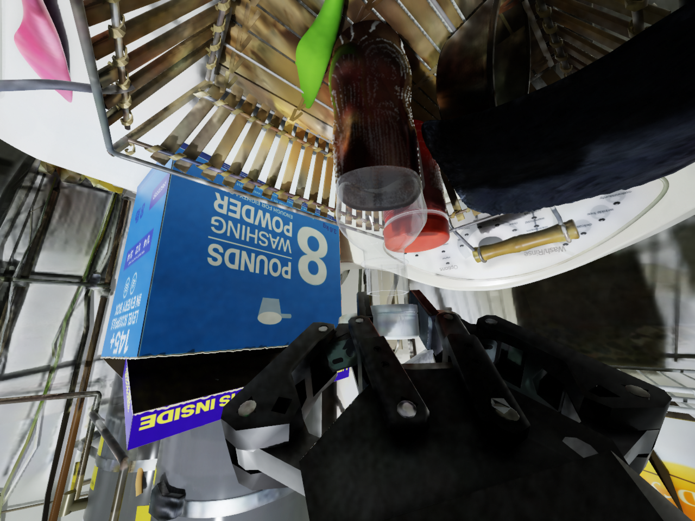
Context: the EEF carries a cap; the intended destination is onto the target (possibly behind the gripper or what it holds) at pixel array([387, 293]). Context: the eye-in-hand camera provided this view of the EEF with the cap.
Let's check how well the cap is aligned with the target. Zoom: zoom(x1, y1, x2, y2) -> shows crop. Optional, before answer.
zoom(350, 280, 450, 380)
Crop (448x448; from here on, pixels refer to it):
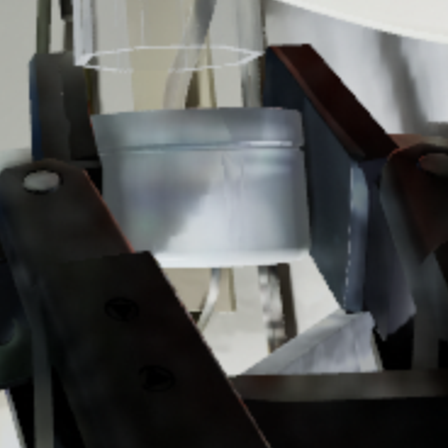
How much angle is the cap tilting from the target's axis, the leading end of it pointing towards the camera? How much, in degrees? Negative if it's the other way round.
1
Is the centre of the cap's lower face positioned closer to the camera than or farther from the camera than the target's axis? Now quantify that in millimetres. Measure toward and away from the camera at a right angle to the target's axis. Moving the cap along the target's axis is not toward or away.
Can't tell exactly from this view: somewhere between 1.0 mm closer and 10.0 mm farther. A closer look or another angle would help.
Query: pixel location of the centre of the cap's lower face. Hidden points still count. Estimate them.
(187, 116)
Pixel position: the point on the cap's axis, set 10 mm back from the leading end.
(192, 189)
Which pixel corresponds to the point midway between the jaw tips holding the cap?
(168, 100)
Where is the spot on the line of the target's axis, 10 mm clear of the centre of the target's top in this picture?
(170, 132)
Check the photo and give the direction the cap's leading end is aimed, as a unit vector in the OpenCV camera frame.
[-0.02, -0.97, 0.26]
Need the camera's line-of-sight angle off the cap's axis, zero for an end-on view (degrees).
86
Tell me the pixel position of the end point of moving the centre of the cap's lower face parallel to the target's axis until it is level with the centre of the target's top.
(183, 62)
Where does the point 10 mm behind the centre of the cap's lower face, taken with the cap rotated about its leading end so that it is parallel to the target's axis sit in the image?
(191, 189)
